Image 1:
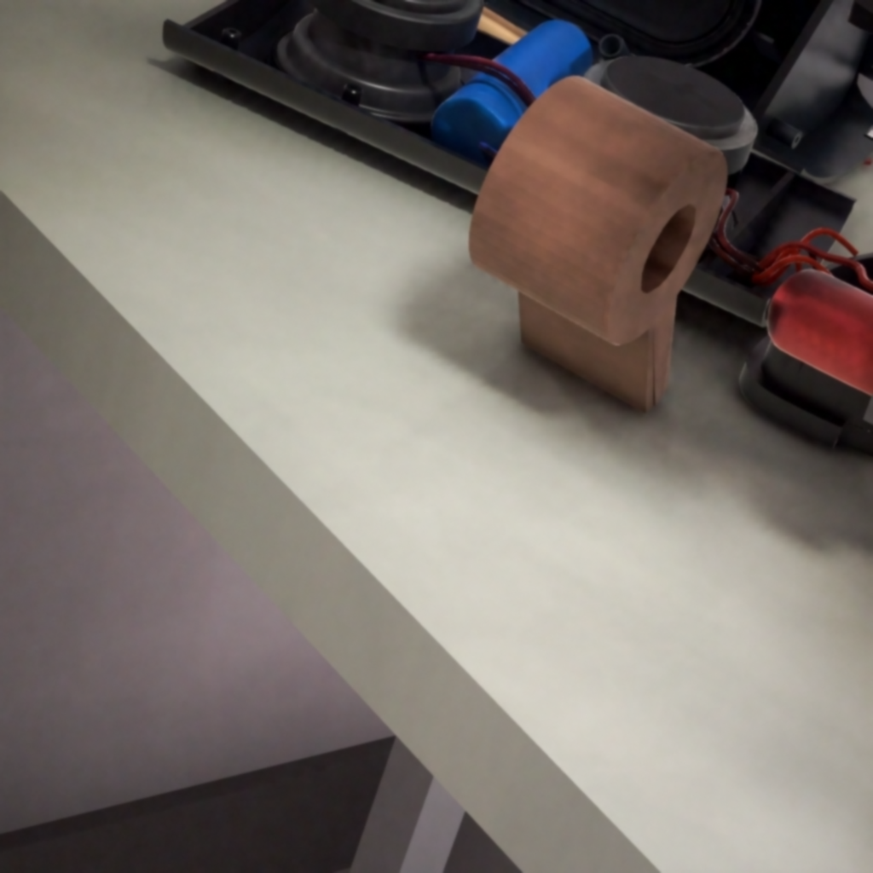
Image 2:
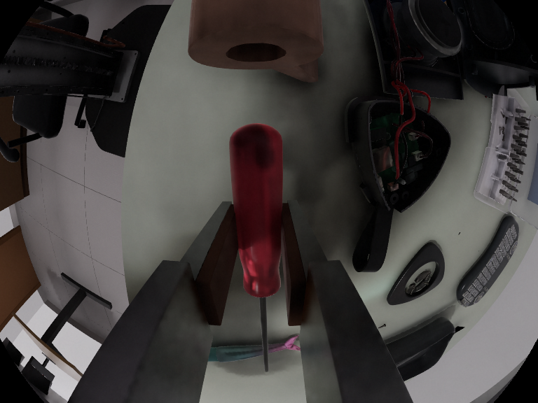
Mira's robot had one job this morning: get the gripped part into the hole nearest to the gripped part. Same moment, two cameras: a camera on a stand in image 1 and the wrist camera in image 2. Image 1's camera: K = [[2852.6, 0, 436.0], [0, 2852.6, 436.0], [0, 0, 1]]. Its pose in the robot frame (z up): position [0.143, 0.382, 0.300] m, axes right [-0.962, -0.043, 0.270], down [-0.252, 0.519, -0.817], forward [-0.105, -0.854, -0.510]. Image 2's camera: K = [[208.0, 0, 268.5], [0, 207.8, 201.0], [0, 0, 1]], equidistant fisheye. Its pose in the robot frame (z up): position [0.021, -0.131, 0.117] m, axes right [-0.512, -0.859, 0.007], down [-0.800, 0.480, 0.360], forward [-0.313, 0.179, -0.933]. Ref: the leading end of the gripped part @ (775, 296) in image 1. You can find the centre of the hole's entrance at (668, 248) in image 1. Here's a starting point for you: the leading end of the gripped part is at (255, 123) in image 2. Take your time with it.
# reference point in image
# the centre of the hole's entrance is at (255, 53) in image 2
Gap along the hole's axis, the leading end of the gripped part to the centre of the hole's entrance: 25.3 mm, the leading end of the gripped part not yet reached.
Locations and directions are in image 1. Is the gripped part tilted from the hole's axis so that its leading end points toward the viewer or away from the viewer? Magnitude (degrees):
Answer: Toward, 0.1°

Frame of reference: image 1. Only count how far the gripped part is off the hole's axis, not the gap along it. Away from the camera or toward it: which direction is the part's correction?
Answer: Away from the camera.

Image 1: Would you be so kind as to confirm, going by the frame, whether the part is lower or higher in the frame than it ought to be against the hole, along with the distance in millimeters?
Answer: Higher, 1.9 mm

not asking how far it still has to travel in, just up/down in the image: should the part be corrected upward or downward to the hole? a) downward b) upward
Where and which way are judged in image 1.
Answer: a
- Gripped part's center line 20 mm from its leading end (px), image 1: (861, 342)
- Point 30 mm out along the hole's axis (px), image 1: (792, 316)
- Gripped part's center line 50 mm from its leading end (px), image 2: (259, 253)
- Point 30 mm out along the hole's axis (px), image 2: (256, 136)
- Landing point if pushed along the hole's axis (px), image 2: (254, 51)
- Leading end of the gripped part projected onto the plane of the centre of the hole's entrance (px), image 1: (671, 239)

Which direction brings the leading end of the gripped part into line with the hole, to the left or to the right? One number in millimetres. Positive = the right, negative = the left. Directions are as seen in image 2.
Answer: 0.4
